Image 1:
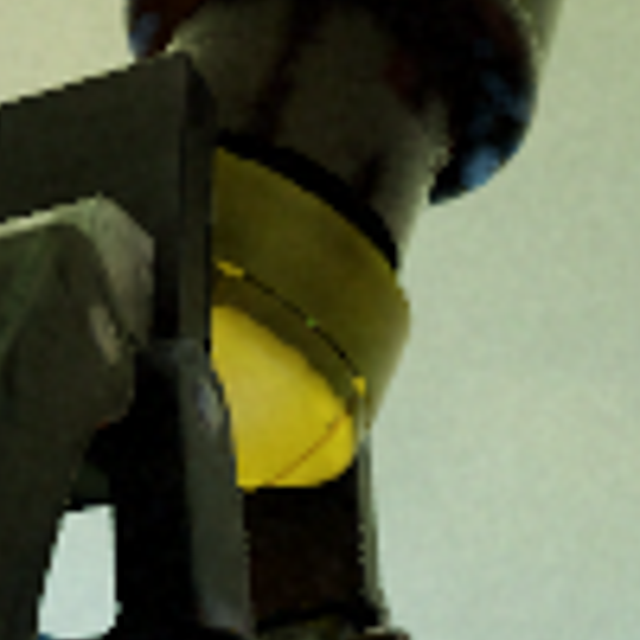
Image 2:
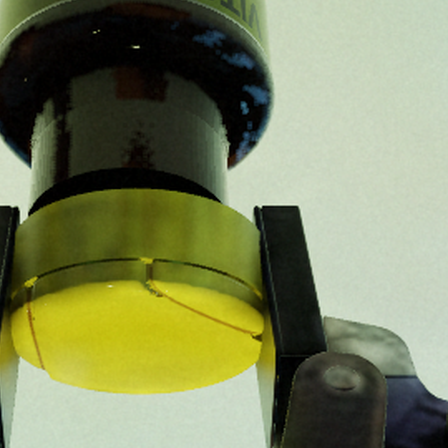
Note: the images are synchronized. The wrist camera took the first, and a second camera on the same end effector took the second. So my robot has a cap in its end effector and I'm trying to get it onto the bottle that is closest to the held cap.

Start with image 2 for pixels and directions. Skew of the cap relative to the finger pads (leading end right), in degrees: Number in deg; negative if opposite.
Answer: 1
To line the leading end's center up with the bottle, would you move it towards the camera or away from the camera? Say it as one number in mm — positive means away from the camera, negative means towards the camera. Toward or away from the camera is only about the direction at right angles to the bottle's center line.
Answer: -1
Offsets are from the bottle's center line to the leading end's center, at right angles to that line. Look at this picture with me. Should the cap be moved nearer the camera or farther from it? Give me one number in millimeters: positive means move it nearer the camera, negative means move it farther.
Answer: +1 mm
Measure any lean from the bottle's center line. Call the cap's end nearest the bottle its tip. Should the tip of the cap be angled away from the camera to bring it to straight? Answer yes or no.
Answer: yes
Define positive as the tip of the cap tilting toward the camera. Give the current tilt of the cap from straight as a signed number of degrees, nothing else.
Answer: 6
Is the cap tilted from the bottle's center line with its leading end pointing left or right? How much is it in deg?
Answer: 0°
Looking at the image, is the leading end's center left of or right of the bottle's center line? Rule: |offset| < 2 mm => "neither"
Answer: neither
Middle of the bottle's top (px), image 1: (251, 232)
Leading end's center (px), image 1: (236, 264)
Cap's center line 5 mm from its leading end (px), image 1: (215, 300)
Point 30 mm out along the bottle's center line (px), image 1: (145, 469)
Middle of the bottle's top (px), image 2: (128, 228)
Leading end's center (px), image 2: (137, 250)
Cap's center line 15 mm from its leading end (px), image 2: (137, 339)
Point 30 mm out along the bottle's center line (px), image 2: (125, 404)
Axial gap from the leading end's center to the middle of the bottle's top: 3 mm
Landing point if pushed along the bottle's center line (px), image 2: (138, 233)
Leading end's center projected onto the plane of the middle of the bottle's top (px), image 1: (246, 241)
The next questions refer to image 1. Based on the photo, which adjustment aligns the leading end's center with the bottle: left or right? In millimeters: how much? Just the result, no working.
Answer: 0 mm
